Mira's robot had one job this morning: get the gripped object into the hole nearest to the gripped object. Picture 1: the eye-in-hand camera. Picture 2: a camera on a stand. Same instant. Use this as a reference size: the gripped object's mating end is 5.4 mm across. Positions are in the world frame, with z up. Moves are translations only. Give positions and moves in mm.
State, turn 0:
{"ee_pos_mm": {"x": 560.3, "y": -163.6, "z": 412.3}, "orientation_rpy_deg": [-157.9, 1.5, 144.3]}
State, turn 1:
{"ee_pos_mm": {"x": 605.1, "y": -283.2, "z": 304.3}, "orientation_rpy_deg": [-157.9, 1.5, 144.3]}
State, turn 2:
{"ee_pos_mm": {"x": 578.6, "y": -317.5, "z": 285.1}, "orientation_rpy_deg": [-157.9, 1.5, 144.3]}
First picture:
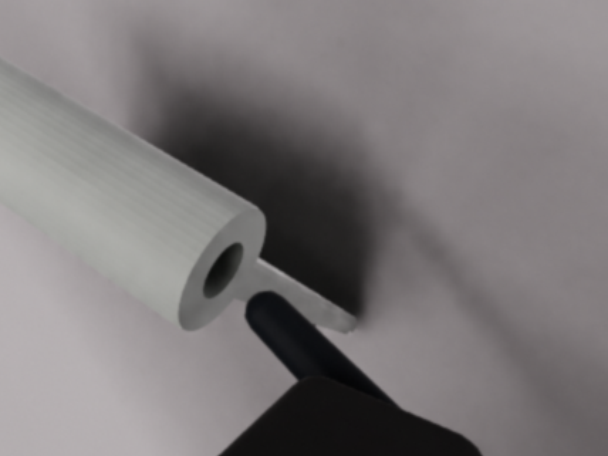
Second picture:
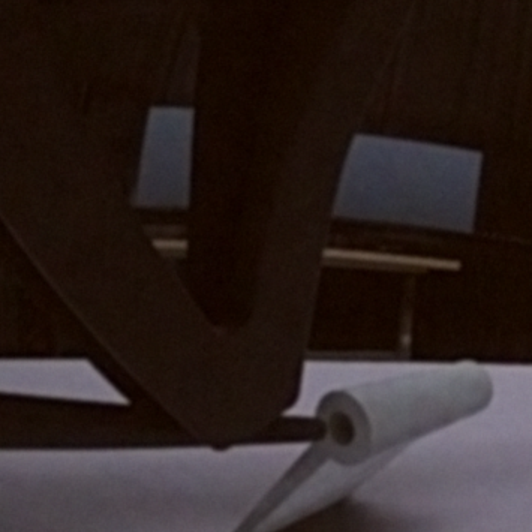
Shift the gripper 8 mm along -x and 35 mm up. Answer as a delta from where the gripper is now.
{"x": -8.0, "y": 0.0, "z": 35.0}
